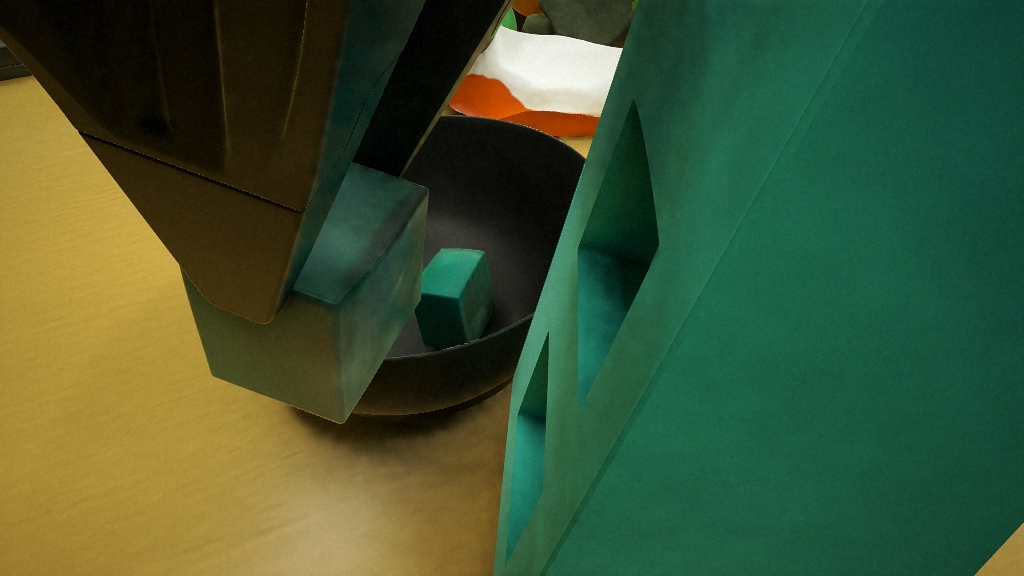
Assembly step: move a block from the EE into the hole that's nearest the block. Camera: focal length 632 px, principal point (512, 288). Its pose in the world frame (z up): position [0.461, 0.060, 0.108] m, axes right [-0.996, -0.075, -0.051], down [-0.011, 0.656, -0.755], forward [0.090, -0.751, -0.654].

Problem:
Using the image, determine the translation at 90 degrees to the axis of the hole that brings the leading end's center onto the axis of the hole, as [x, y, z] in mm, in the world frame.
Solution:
[-5.6, -1.8, 21.2]
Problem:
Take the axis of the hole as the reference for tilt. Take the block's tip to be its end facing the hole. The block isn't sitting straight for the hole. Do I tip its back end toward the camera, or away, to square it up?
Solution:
Toward
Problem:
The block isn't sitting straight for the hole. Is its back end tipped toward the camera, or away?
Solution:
Away
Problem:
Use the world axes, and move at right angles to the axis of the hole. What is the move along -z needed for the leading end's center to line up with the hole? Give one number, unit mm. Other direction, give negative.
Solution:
-21.2
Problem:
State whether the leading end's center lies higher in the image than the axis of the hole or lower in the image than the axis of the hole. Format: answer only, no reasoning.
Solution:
Lower
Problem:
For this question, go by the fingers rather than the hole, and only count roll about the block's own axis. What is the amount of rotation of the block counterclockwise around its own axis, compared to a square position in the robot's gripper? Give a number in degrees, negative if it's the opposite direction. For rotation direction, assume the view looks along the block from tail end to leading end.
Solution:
-1
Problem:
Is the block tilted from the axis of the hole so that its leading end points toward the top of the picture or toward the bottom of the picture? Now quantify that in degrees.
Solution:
Down, 6 degrees
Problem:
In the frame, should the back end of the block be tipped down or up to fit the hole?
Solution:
down
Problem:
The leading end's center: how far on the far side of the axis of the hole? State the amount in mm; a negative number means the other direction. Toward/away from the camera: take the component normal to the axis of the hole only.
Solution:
12.9
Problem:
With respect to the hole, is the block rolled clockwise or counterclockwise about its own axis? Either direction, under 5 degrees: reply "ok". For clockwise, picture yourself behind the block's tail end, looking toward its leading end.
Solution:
ok
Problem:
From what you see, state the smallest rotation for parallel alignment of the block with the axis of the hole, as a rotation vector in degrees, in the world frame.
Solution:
[-3, -2, 11]
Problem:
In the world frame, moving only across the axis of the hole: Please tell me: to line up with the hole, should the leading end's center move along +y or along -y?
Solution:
-y
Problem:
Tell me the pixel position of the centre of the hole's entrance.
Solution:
(607, 247)
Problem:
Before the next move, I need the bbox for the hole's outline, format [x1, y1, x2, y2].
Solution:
[576, 86, 660, 420]
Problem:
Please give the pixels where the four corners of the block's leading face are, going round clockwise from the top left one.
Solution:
(438, 182), (425, 301), (347, 432), (346, 305)
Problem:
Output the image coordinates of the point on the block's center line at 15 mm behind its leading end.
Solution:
(322, 279)
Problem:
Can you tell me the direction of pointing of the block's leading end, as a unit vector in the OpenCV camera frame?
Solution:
[0.95, 0.30, -0.10]
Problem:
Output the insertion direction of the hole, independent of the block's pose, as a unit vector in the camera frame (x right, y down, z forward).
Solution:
[0.98, 0.20, 0.08]
